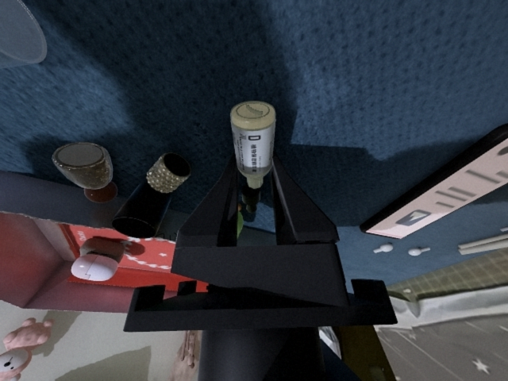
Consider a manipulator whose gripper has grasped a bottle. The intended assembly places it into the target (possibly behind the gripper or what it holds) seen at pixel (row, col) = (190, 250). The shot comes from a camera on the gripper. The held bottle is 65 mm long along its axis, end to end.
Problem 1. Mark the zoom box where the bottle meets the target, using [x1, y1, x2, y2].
[200, 110, 310, 220]
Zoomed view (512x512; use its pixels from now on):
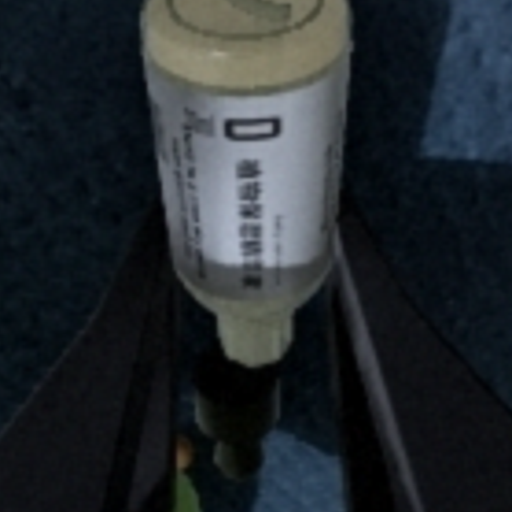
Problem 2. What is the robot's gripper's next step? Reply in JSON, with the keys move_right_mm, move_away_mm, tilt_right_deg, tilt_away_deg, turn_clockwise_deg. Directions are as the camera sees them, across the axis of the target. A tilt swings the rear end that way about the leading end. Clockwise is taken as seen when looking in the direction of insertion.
{"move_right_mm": -4.4, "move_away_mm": 2.5, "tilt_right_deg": 0, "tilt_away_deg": 7, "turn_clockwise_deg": 0}
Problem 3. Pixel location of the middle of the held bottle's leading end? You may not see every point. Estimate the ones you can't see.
(255, 339)
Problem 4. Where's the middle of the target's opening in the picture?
(235, 374)
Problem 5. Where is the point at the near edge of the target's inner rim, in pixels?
(236, 401)
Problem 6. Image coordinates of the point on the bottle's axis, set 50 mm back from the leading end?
(248, 103)
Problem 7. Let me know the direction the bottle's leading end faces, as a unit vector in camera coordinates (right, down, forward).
[0.03, 0.63, 0.78]
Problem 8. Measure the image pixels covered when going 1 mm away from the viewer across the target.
3.4
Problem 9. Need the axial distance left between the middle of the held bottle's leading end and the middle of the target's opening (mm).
12 mm
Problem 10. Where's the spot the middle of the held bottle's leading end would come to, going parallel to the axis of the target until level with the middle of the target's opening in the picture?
(257, 381)
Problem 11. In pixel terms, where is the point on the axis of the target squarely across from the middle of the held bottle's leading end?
(232, 331)
